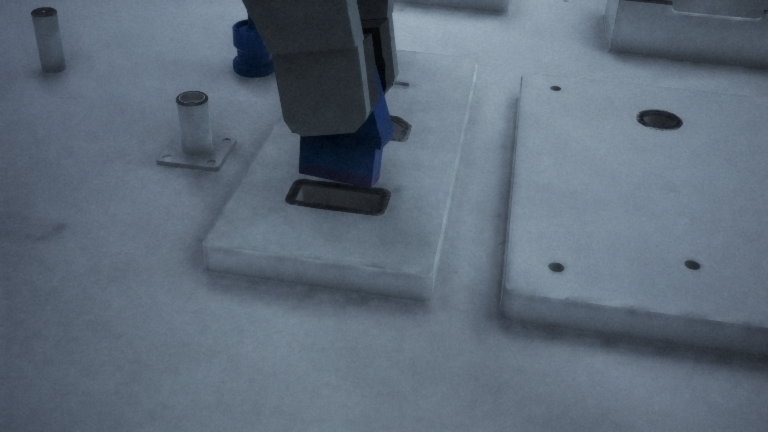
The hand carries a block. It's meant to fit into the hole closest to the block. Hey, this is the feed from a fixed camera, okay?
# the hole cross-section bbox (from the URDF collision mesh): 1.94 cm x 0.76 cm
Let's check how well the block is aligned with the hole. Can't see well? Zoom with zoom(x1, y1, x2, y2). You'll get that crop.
zoom(250, 80, 410, 240)
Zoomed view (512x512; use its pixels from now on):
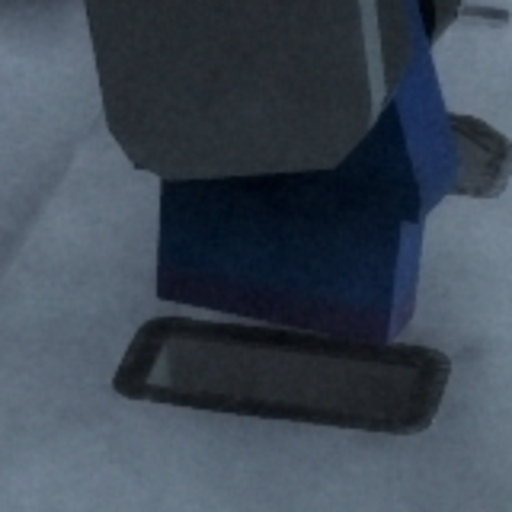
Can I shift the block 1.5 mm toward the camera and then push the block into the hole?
Not yet. Swing the block's upper end 4° left and 9° toward the camera, pivoting on its leading end. Twist it 8° counterclockwise, as seen from its upper end. Then make that move, and guide it straight in.
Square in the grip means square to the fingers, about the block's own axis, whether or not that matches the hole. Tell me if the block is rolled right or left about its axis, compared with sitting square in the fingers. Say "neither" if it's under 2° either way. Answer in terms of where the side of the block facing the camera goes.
left
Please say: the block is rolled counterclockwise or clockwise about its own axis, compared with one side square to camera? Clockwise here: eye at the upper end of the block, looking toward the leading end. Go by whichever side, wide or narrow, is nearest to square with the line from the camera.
clockwise
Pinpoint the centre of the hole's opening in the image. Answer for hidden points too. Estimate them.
[282, 373]
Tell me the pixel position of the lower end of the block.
[285, 307]
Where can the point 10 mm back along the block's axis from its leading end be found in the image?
[295, 179]
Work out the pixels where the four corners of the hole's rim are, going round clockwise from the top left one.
[167, 331], [419, 362], [402, 417], [142, 384]
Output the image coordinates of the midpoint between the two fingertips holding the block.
[315, 113]
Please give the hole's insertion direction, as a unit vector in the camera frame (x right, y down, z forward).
[-0.04, 0.83, 0.56]
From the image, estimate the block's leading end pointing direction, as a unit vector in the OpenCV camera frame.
[-0.10, 0.90, 0.42]
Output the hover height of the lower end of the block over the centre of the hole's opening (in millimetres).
4.8 mm
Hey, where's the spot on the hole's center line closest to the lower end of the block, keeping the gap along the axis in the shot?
[282, 318]
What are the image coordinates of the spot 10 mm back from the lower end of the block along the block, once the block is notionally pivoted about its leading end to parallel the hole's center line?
[286, 188]
